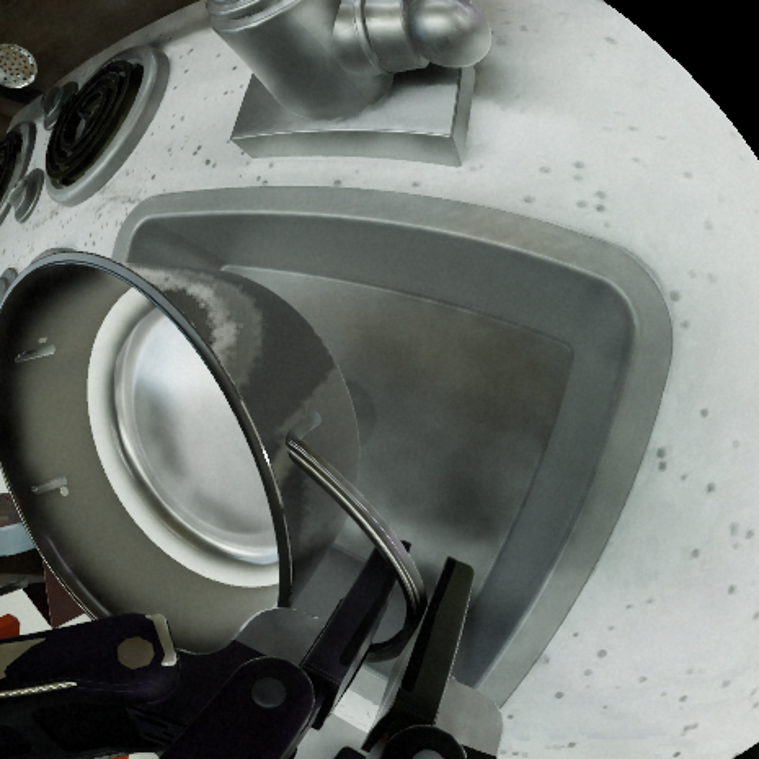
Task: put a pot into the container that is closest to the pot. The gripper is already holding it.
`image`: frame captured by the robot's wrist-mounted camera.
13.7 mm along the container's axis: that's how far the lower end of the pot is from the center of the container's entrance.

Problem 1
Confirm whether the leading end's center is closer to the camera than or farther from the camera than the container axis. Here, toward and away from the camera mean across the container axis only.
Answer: farther
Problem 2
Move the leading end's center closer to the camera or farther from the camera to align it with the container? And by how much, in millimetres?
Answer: closer, 15.8 mm
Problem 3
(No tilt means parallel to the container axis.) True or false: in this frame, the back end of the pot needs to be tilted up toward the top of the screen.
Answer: True
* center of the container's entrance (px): (270, 415)
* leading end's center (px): (215, 430)
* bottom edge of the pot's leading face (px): (246, 550)
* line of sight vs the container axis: 33 degrees
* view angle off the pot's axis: 43 degrees
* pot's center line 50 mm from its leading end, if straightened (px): (103, 442)
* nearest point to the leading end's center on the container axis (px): (249, 416)
